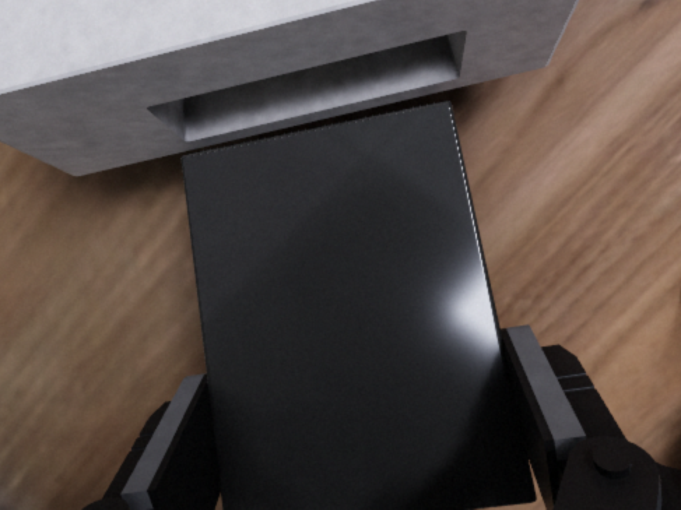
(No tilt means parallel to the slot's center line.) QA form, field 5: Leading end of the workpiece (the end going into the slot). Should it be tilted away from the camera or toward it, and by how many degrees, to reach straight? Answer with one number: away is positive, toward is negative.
8°
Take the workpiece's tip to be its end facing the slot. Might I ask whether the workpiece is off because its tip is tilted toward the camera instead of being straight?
Yes
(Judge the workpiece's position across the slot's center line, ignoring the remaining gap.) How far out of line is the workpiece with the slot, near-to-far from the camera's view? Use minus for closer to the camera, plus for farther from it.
+15.9 mm
